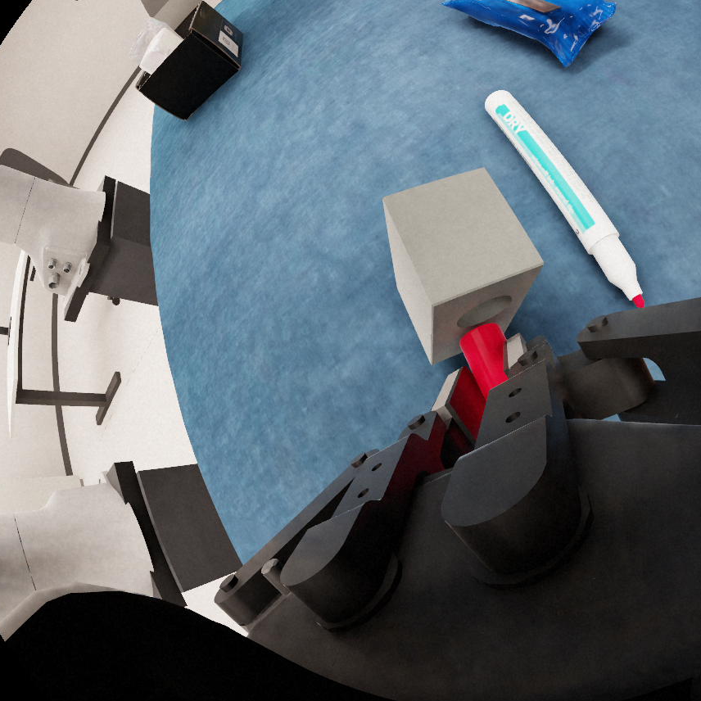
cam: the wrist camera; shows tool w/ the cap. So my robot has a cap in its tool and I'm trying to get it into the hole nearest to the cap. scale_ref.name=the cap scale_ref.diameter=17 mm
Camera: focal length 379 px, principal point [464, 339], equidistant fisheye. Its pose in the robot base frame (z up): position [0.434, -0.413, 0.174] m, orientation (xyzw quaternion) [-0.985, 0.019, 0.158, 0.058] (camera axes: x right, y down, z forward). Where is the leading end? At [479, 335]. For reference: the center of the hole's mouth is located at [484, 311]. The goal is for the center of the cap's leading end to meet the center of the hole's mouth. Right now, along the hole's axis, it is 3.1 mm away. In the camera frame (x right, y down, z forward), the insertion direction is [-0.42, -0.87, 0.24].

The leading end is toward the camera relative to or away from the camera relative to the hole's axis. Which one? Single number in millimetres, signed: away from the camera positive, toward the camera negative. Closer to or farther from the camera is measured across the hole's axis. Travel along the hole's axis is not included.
+14.2

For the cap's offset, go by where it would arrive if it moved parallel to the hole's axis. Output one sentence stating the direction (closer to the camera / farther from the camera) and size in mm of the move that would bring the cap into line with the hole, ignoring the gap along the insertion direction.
Move it 14.2 mm closer to the camera.

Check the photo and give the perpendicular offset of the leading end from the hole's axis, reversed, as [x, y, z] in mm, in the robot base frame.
[7.2, 3.4, 13.0]

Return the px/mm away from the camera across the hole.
0.8

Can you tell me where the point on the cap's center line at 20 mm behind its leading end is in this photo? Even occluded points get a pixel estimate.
[501, 380]

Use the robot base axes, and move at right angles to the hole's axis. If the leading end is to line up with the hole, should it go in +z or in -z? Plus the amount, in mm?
+z, 13.0 mm

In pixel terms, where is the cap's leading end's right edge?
[499, 325]

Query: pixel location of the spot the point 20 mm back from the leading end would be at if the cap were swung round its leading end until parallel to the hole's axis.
[502, 381]

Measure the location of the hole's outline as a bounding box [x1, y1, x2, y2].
[457, 295, 512, 327]

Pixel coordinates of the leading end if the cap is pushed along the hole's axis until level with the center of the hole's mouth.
[475, 328]

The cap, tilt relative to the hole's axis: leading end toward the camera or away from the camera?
Away

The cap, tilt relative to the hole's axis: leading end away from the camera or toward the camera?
Away

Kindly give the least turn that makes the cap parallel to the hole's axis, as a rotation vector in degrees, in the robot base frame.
[6, 3, -1]

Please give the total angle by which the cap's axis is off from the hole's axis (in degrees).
7 degrees
